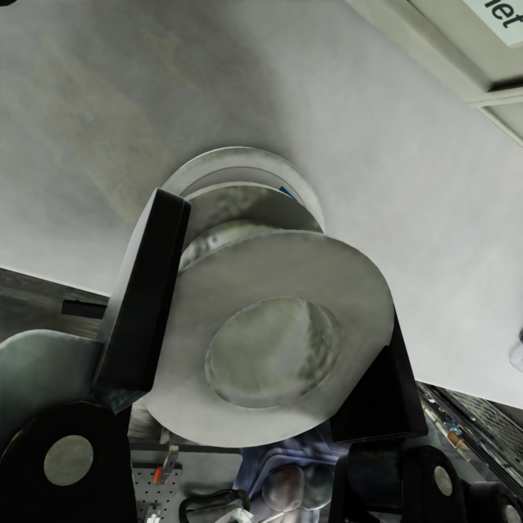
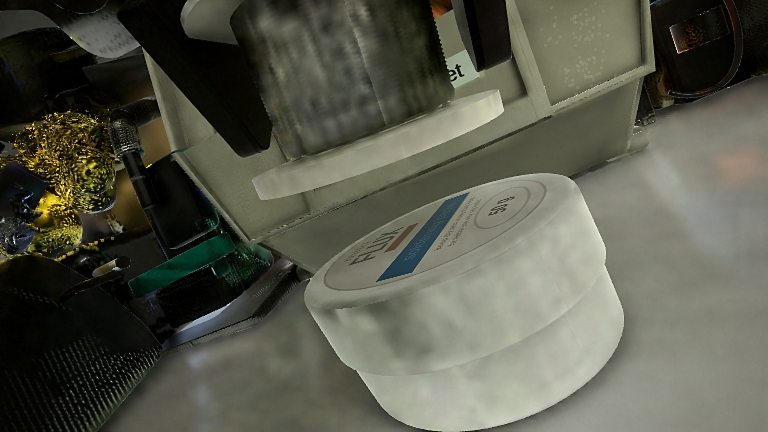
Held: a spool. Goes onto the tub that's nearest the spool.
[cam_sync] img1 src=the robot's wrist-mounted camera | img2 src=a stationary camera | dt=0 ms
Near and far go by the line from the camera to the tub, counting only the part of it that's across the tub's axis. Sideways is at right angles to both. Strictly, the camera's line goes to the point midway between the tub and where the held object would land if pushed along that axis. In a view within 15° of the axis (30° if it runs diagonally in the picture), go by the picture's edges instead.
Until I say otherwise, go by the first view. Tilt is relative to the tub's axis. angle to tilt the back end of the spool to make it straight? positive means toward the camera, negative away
+7°
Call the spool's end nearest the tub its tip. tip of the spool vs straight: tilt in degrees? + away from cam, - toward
-7°
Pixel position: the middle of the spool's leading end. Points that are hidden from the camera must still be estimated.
(239, 274)
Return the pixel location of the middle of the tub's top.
(240, 246)
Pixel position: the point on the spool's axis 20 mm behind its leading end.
(258, 311)
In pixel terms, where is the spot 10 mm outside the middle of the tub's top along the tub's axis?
(246, 255)
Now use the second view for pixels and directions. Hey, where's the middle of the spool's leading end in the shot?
(378, 151)
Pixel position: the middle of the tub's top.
(428, 227)
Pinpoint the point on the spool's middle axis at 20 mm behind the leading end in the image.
(345, 59)
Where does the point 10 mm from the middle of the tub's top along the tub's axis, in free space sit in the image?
(411, 187)
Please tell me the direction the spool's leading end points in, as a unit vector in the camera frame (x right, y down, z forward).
[0.34, 0.91, 0.24]
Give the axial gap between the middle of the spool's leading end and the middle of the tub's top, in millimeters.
20.5
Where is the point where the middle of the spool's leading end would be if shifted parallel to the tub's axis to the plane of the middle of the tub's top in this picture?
(416, 236)
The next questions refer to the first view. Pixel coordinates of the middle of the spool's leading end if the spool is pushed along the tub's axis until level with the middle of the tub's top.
(228, 253)
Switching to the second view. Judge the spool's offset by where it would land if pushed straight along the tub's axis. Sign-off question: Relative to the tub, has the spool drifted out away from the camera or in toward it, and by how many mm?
In toward the camera, 3.3 mm
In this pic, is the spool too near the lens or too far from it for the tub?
Too near
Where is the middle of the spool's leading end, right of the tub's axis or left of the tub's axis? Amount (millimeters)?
3.4 mm left
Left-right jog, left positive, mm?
-3.4 mm
